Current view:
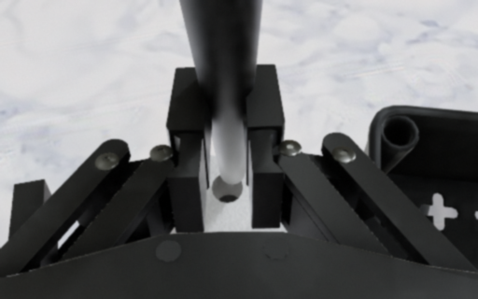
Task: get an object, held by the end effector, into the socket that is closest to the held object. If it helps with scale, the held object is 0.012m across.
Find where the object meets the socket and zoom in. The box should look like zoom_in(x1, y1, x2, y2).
zoom_in(180, 90, 310, 220)
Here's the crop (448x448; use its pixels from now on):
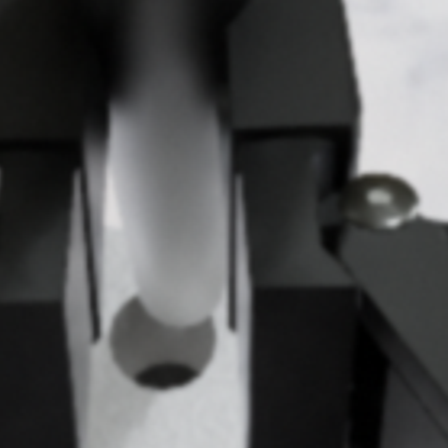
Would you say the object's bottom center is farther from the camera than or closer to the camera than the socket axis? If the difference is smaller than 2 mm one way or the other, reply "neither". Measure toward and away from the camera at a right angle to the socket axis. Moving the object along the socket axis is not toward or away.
farther
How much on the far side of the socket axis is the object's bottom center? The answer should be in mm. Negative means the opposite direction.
2.9
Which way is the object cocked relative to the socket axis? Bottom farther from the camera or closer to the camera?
farther
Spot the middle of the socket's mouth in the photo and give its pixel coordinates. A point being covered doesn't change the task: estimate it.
(162, 338)
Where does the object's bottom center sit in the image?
(180, 284)
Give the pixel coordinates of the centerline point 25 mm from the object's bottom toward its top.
(178, 254)
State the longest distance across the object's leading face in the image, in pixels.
88
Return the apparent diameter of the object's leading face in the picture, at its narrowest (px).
85
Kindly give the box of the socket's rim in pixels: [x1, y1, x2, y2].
[109, 288, 215, 389]
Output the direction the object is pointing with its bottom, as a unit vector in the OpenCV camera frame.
[0.00, 0.20, 0.98]
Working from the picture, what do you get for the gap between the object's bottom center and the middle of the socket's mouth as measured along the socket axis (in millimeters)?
14.0
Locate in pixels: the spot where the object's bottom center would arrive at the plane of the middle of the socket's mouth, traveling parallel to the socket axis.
(182, 317)
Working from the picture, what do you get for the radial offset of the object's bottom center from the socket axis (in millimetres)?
4.2
